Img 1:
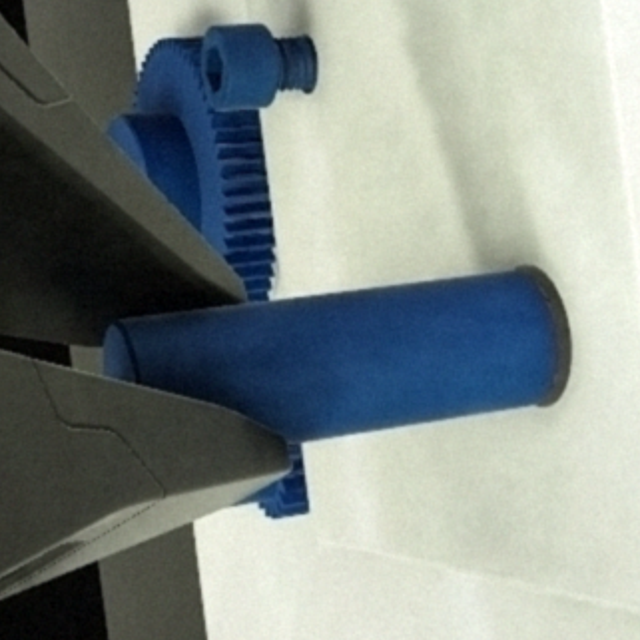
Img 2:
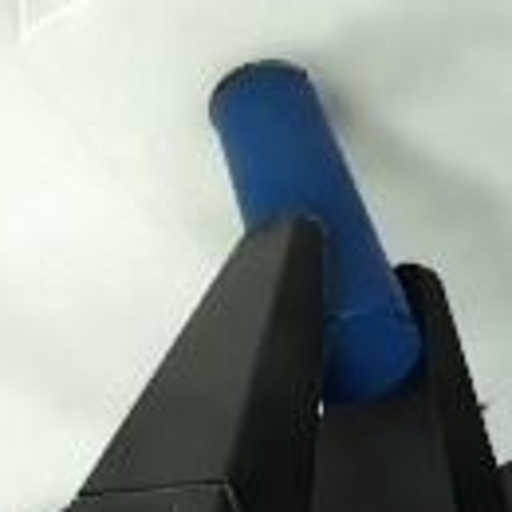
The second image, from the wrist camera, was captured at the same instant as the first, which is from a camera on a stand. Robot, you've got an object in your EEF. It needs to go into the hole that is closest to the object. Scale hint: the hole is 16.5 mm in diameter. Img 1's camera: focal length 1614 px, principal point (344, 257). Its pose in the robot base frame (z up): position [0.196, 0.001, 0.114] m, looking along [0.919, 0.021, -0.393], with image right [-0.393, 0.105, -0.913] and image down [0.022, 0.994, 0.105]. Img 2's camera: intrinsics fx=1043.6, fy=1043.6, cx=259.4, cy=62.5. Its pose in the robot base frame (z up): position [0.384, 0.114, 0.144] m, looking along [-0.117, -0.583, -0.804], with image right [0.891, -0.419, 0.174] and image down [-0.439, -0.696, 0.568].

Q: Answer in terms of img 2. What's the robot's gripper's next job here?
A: It's lined up and straight, so push it straight in.

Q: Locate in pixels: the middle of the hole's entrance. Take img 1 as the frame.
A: (532, 335)

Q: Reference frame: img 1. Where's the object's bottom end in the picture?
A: (527, 337)

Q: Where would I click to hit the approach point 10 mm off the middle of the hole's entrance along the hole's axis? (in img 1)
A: (457, 346)

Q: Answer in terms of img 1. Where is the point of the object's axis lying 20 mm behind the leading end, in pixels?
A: (371, 359)

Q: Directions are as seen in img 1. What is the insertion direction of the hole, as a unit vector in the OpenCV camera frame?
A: [0.91, -0.10, 0.39]

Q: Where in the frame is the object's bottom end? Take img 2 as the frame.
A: (265, 107)

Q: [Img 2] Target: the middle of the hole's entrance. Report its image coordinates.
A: (264, 105)

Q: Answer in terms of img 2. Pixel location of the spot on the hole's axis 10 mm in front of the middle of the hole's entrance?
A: (276, 147)

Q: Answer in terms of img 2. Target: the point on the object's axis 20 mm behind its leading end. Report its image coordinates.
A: (295, 193)

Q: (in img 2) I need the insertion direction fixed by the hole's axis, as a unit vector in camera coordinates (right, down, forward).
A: [-0.17, -0.57, 0.80]

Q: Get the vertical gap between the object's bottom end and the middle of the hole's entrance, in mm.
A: 1

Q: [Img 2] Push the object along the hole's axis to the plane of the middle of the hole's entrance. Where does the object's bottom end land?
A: (264, 104)

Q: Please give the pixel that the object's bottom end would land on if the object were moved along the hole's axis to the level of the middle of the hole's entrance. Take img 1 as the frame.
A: (532, 336)
